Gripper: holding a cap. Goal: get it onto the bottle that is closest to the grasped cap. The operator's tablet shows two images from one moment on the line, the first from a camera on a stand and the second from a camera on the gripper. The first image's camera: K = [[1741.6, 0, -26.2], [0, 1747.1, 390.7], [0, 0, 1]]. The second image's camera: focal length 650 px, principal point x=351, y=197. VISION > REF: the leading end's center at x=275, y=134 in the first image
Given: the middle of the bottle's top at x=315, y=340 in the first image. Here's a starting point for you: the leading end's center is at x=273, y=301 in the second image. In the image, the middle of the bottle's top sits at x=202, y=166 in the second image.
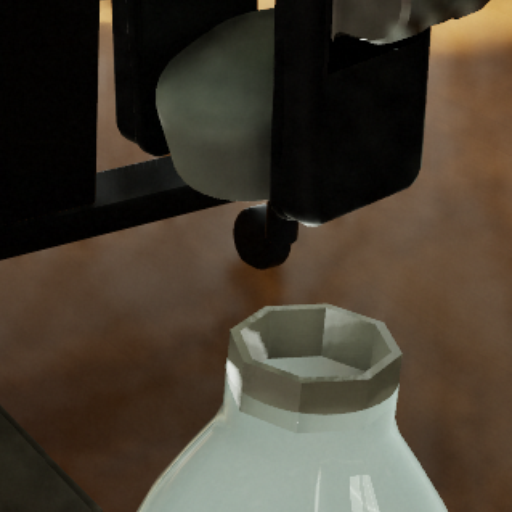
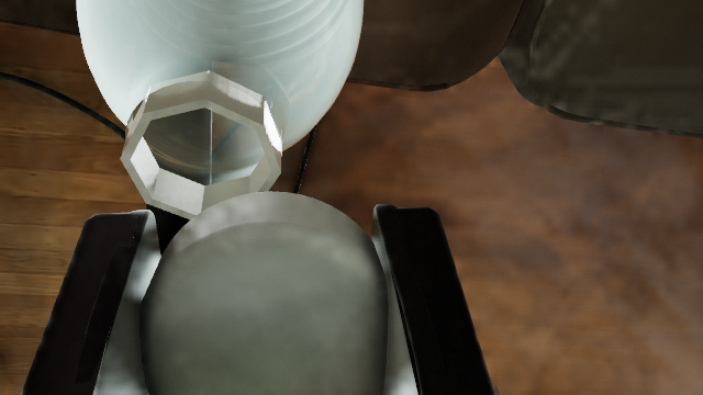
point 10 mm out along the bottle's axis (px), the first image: x=320, y=278
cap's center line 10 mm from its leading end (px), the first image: x=260, y=76
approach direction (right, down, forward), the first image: [0.01, 0.87, 0.50]
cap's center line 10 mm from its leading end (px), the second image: x=271, y=343
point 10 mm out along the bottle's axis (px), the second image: x=196, y=208
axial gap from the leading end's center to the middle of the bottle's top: 28 mm
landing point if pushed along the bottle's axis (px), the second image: x=273, y=164
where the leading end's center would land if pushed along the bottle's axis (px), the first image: x=261, y=312
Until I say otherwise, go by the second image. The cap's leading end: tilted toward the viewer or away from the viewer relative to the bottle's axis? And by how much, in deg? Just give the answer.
away, 22°
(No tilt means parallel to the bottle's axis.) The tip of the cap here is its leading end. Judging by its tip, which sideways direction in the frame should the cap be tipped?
Left
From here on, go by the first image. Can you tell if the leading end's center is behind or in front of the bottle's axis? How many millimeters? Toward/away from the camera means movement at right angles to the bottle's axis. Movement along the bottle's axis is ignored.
behind, 8 mm
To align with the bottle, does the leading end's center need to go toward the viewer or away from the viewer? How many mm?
toward, 8 mm
